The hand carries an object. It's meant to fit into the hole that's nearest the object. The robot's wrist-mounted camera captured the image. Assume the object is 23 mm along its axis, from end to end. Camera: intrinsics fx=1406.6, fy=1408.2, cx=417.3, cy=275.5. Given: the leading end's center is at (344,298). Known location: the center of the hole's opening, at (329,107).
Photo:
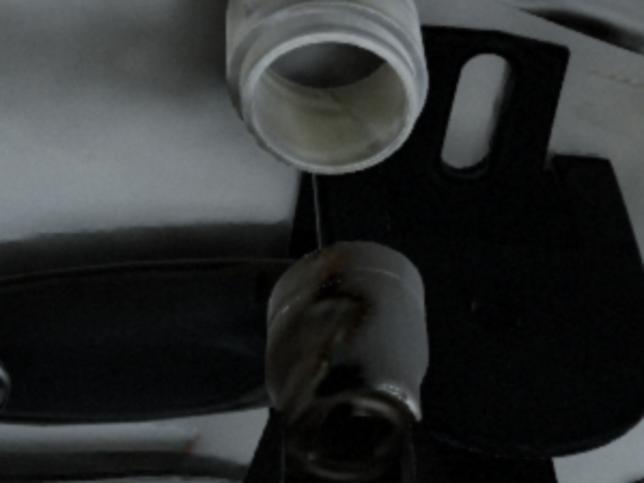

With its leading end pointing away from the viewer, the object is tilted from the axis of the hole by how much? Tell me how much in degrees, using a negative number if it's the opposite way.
2
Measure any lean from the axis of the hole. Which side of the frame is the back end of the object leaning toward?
Left
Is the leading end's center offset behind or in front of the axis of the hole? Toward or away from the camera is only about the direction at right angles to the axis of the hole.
behind
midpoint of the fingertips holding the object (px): (343,414)
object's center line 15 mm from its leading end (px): (346,382)
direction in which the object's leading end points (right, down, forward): [-0.05, -0.65, 0.76]
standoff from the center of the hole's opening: 27.6 mm
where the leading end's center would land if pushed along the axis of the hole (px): (328,163)
